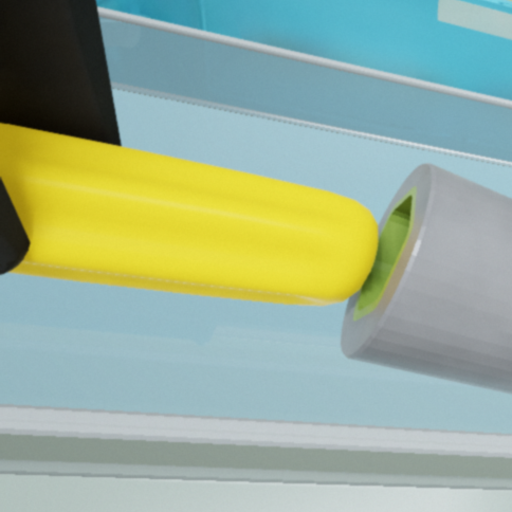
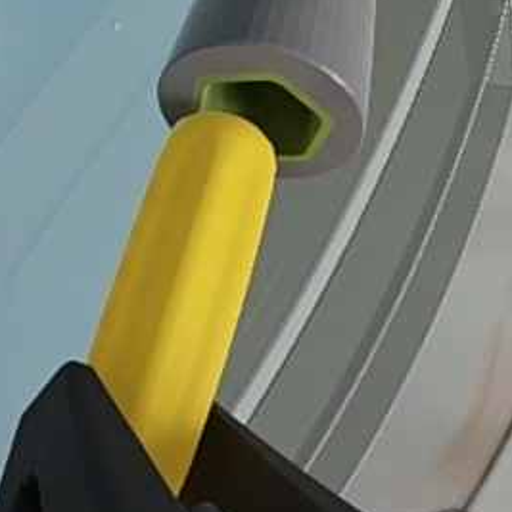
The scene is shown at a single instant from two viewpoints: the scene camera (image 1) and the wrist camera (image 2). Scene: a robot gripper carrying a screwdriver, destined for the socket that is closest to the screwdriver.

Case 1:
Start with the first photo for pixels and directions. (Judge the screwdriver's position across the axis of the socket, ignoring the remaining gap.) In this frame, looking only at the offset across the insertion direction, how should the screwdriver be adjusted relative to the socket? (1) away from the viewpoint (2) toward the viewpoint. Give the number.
2
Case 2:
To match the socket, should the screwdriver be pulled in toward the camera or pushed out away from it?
Pulled in
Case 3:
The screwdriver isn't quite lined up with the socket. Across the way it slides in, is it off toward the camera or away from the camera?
away
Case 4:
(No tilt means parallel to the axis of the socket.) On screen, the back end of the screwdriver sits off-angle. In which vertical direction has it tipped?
Down
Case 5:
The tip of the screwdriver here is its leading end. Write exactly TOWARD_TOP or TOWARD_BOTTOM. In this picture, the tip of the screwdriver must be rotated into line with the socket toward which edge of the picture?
TOWARD_BOTTOM
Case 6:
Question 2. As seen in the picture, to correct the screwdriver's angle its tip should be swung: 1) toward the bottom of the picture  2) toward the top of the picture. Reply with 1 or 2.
1
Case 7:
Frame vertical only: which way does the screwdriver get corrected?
Toward the top
